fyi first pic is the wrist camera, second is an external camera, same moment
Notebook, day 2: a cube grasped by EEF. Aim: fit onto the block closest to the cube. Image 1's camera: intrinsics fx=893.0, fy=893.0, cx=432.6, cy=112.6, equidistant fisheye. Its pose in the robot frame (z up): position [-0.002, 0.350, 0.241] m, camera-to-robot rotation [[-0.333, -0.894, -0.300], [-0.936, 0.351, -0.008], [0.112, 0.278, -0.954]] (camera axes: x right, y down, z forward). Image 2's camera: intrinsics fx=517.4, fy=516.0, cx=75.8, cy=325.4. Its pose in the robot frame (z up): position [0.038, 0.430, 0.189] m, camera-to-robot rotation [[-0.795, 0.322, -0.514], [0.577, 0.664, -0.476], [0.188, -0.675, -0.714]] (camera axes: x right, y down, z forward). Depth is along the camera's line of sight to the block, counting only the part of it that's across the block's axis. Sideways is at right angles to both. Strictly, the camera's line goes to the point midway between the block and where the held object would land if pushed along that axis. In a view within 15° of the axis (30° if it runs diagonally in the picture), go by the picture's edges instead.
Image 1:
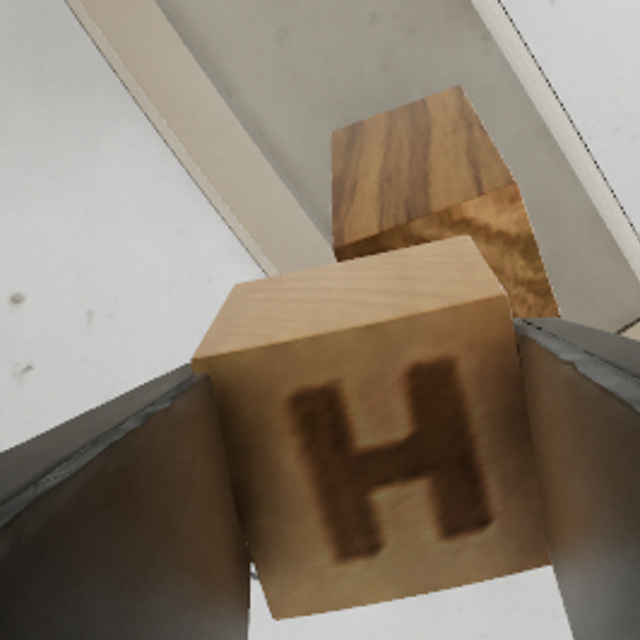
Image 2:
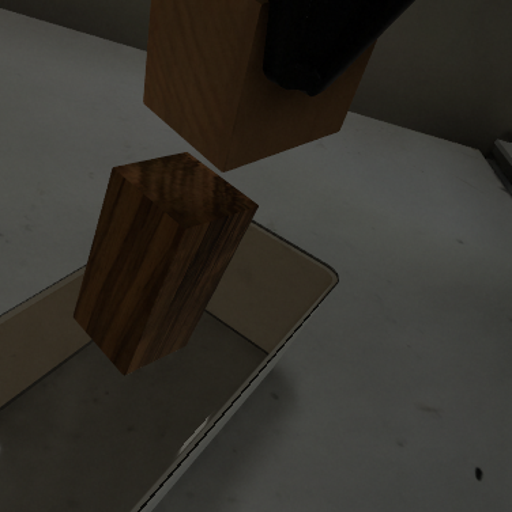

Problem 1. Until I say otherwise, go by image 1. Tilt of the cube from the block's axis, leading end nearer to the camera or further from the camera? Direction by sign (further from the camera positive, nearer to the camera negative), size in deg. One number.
14

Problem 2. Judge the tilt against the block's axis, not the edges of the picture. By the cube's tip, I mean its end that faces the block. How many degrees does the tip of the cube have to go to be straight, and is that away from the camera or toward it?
14°, toward the camera

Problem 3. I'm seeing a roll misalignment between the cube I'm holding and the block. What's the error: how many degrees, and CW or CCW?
8° CW

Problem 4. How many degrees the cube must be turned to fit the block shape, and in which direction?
8° counterclockwise

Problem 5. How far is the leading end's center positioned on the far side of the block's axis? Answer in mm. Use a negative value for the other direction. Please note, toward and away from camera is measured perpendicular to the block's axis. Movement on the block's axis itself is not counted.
-6

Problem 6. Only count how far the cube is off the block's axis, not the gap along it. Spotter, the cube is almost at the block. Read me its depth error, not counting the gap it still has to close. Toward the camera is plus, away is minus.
+6 mm

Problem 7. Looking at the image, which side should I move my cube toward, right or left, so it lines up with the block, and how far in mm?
Right, 13 mm

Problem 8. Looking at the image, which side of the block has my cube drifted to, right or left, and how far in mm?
Left, 13 mm

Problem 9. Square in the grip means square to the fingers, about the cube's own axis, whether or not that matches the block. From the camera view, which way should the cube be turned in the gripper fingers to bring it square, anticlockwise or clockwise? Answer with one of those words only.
clockwise
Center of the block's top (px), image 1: [455, 297]
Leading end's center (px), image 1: [376, 371]
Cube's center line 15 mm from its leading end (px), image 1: [379, 416]
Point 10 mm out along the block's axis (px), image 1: [464, 329]
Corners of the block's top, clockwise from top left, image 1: [330, 248], [518, 180], [570, 339], [398, 401]
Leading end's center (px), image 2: [237, 117]
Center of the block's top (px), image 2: [186, 185]
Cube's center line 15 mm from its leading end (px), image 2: [254, 44]
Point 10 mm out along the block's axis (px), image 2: [199, 151]
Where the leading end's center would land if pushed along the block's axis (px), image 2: [195, 216]
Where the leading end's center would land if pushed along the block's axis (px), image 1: [367, 279]
